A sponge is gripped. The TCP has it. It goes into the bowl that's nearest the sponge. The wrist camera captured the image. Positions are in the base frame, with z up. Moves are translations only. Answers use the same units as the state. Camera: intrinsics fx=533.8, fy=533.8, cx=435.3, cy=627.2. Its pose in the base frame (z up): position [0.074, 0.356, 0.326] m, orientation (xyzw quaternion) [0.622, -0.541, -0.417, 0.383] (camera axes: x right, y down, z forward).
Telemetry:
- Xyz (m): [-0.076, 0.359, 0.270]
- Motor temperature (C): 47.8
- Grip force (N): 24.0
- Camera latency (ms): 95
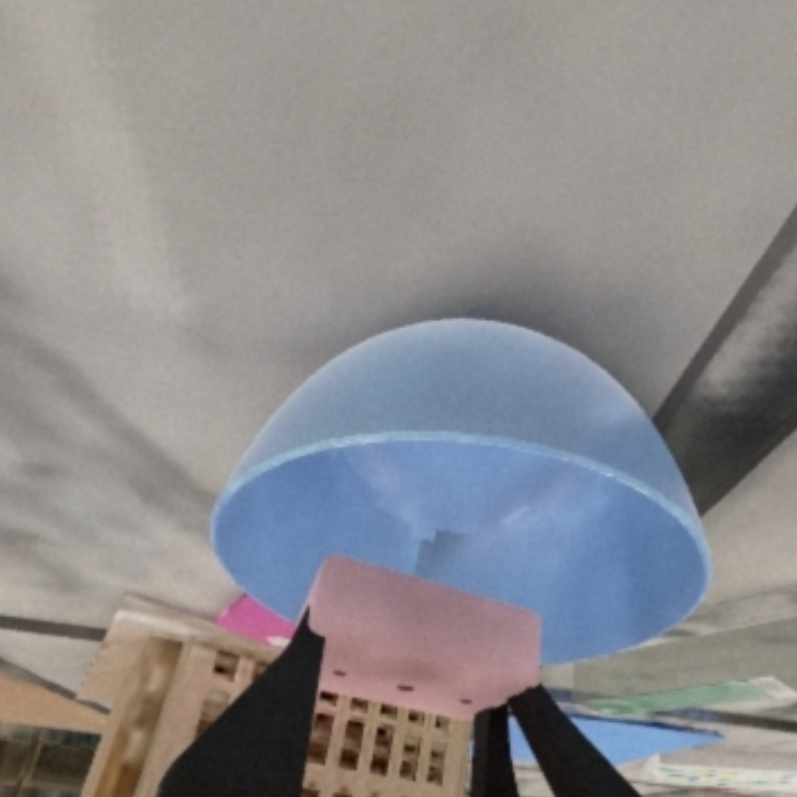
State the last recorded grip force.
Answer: 24.0 N
